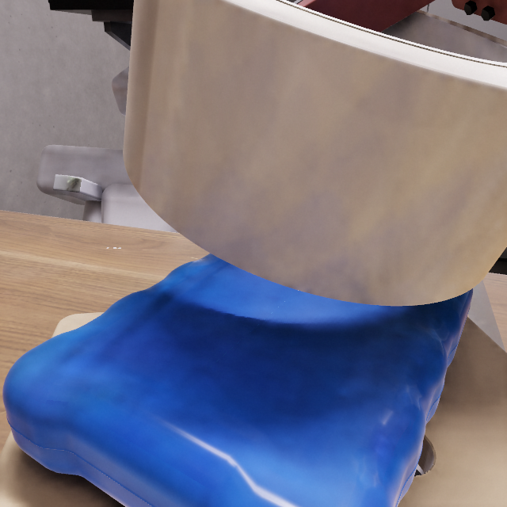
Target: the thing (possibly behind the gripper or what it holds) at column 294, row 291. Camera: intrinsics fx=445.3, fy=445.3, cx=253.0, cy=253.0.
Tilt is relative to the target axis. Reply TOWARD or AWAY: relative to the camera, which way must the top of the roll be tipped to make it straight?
AWAY
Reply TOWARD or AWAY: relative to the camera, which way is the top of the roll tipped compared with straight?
TOWARD
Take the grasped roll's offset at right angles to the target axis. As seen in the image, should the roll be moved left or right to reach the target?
Left
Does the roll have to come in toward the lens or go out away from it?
in
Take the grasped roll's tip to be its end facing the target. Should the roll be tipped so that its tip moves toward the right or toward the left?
Its tip should move toward the right.
